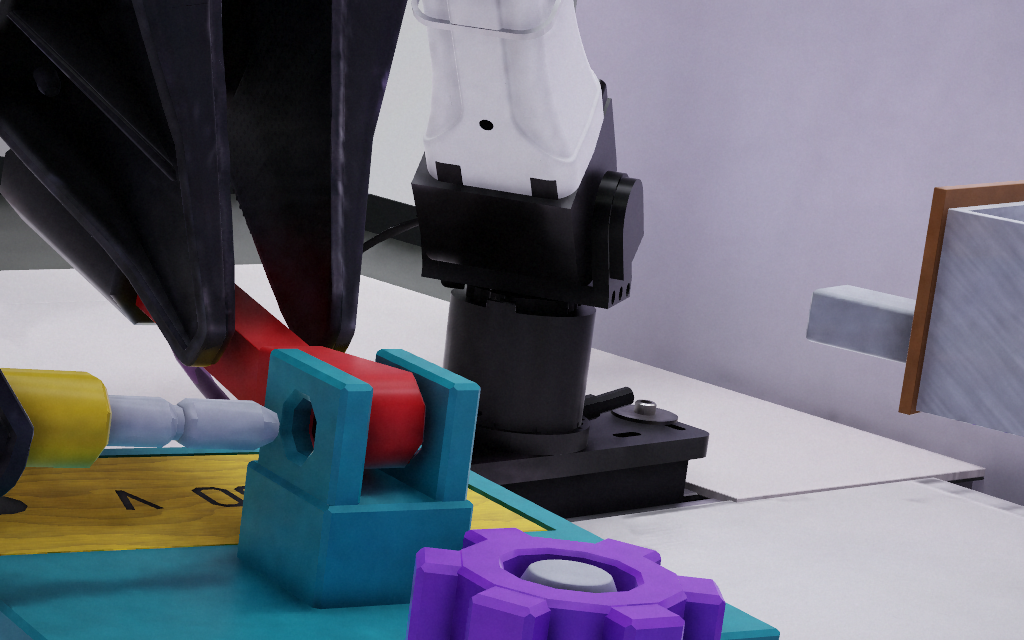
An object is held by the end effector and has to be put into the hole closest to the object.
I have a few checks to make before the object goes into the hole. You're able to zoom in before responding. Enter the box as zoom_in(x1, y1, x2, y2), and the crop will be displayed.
zoom_in(80, 290, 370, 580)
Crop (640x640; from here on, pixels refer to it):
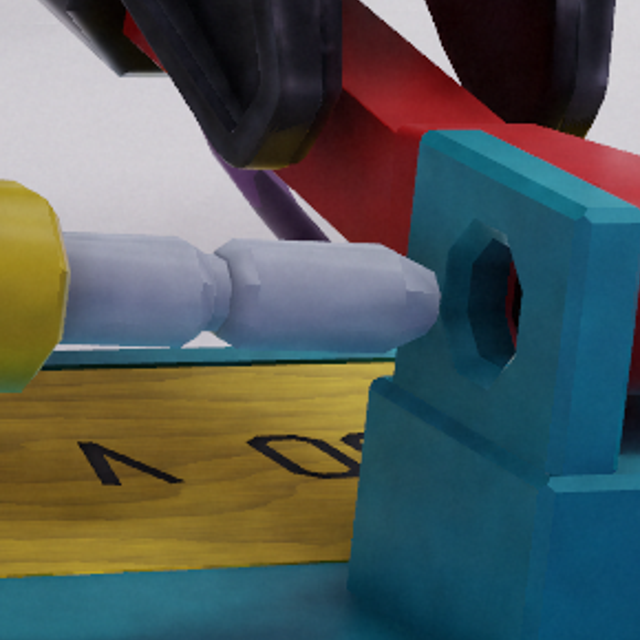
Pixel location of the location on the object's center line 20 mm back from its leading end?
(195, 292)
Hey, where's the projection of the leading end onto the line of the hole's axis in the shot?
(443, 304)
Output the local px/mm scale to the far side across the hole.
5.9
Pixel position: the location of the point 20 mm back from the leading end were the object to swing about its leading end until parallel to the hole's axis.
(193, 304)
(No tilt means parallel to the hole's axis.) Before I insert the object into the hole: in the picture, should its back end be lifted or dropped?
Dropped
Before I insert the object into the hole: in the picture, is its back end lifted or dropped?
Lifted
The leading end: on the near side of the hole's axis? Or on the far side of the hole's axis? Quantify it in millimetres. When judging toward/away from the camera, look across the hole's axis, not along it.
3 mm to the far side
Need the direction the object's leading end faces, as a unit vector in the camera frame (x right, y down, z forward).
[0.84, 0.05, 0.55]
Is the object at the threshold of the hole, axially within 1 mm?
no
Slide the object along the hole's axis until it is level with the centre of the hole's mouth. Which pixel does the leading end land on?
(466, 299)
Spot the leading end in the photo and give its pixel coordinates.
(427, 300)
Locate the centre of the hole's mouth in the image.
(483, 303)
